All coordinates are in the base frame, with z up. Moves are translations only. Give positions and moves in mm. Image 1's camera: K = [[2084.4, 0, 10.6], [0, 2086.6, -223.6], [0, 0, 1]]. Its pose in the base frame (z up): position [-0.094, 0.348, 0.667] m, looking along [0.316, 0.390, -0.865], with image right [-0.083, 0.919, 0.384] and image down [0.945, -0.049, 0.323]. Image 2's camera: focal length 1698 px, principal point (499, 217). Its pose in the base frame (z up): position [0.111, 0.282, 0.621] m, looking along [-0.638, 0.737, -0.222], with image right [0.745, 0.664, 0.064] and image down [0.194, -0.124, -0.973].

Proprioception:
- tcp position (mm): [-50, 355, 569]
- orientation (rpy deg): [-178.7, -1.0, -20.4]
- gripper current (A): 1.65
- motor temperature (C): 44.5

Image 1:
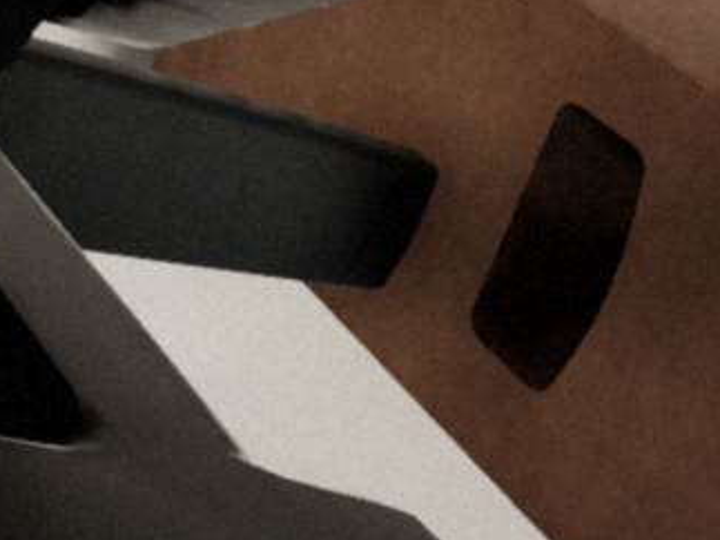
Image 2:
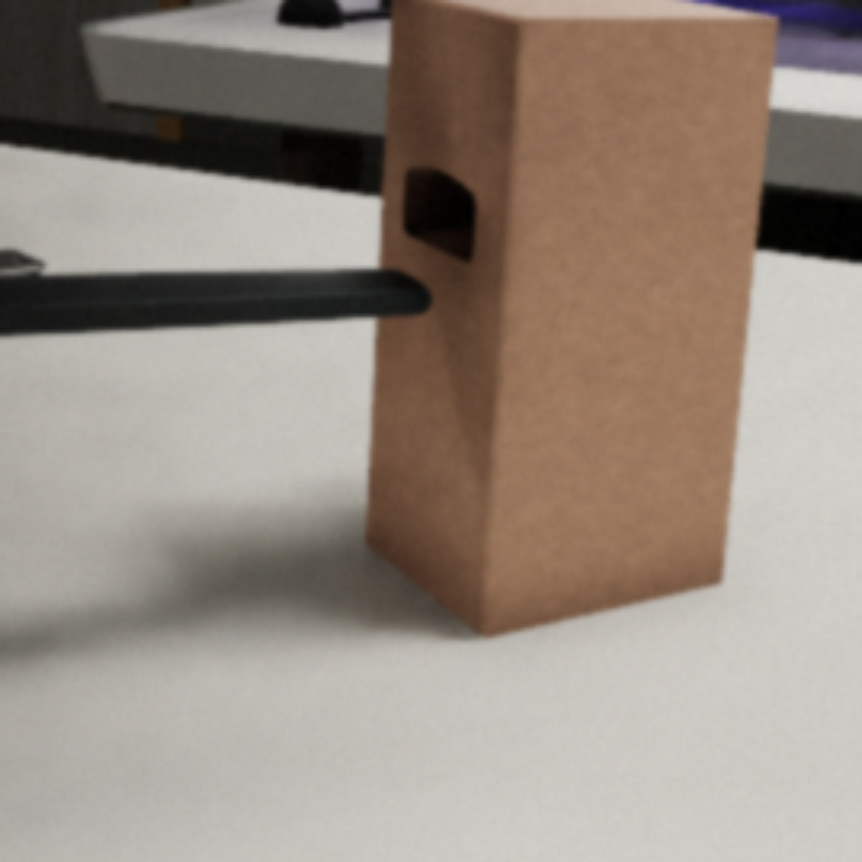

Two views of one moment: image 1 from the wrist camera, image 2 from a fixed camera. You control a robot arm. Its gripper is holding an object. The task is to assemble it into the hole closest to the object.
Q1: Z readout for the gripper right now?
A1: 569 mm

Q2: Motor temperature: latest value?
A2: 44.5 C

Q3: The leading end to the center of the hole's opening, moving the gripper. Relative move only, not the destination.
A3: [-2, 5, 9]
